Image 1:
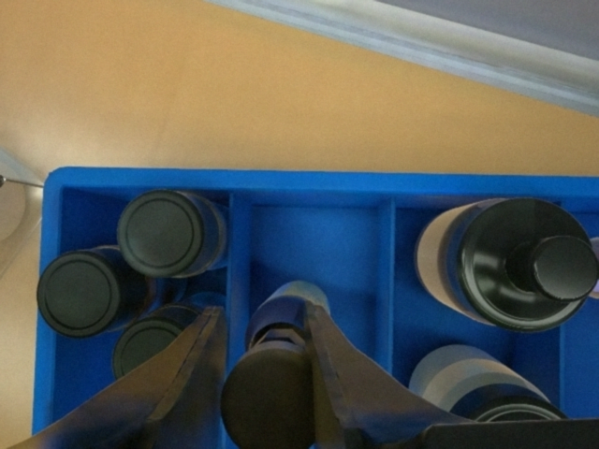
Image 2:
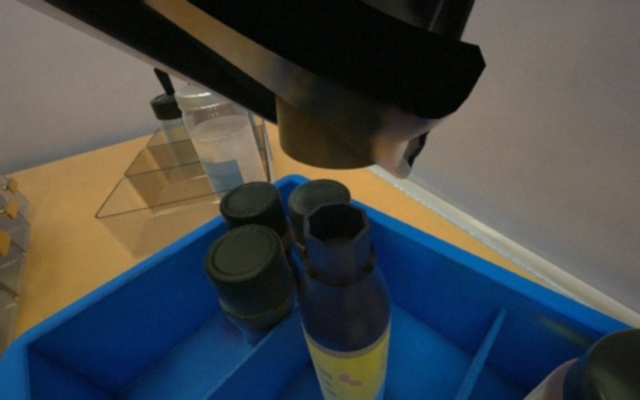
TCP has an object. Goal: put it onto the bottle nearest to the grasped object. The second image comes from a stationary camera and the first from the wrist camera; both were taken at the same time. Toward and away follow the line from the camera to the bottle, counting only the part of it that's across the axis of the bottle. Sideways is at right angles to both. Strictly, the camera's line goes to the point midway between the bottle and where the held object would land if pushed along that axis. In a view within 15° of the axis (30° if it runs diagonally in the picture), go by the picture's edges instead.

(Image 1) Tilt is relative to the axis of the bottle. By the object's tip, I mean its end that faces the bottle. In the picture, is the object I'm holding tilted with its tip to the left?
Yes
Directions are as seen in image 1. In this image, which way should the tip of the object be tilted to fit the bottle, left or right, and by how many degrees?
Right, 3 degrees
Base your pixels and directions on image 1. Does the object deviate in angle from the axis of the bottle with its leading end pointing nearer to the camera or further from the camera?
further
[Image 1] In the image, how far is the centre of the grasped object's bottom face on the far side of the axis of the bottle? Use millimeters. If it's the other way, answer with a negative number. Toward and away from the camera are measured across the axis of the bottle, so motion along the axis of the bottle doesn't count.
-1
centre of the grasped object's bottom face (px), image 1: (276, 389)
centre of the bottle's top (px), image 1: (277, 366)
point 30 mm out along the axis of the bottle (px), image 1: (265, 394)
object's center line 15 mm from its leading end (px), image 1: (275, 401)
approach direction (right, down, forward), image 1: [0.06, 0.04, 1.00]
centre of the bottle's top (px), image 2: (335, 221)
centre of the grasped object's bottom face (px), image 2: (336, 141)
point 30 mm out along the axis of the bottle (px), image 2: (325, 128)
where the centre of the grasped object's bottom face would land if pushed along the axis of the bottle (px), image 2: (343, 224)
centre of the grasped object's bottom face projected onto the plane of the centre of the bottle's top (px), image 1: (284, 365)
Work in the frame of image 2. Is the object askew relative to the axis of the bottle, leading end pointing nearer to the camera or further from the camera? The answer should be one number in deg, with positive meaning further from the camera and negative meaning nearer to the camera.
-1
